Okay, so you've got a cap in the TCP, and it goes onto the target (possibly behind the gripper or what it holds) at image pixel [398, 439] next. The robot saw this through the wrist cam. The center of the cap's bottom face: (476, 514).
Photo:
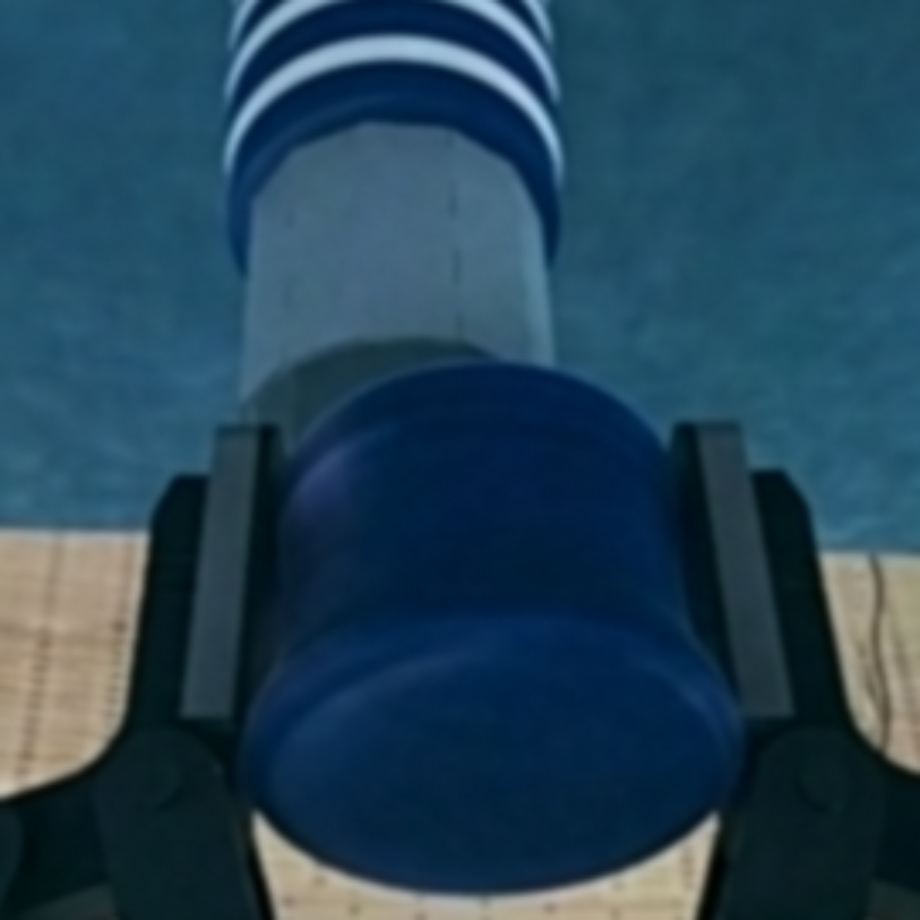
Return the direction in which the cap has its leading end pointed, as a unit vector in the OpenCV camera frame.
[-0.02, -0.75, 0.66]
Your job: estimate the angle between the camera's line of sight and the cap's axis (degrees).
47°
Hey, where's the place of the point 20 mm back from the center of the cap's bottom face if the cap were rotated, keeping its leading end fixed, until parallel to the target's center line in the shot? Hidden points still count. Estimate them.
(484, 667)
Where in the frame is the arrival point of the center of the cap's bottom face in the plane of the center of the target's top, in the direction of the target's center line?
(471, 423)
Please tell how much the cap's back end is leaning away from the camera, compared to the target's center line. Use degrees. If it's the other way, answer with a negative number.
-11
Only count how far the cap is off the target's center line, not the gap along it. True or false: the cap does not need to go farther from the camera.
False
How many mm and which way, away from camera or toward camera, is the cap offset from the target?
3.0 mm toward the camera.
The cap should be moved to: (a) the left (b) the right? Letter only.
a
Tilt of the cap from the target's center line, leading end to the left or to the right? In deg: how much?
0°
